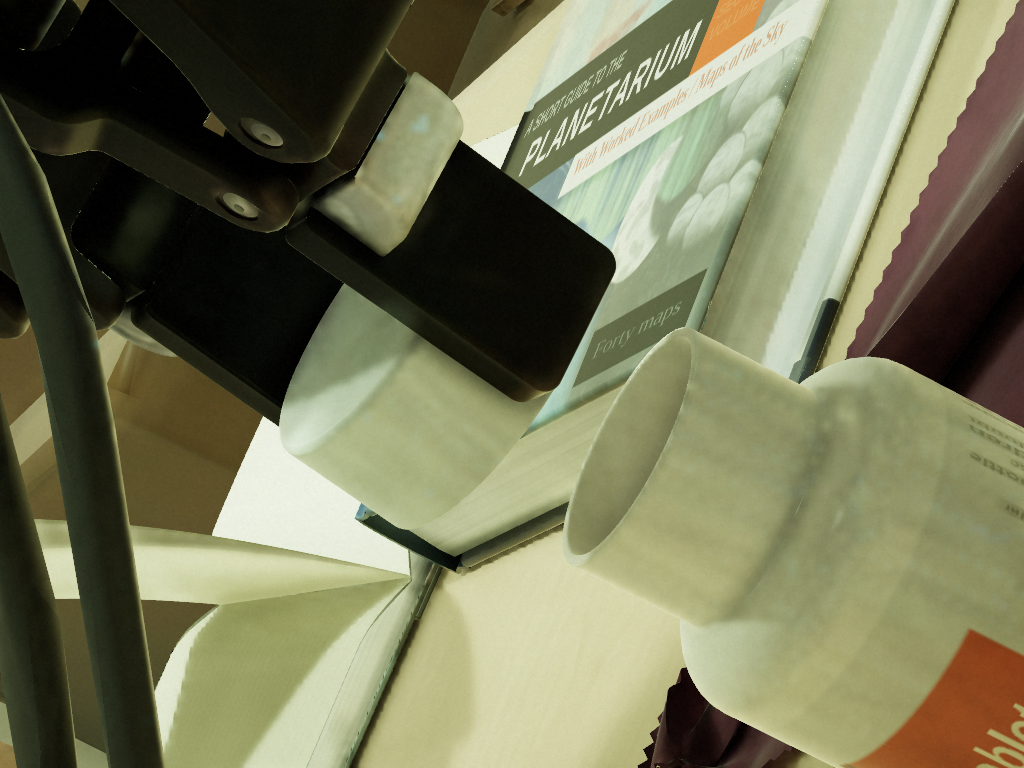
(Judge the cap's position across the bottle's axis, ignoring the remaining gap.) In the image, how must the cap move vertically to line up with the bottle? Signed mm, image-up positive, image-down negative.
+1 mm
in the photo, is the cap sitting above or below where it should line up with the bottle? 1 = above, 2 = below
2
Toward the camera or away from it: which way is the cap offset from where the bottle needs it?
Away
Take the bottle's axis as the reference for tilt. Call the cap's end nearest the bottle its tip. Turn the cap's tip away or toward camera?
toward
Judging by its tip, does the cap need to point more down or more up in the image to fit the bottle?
up
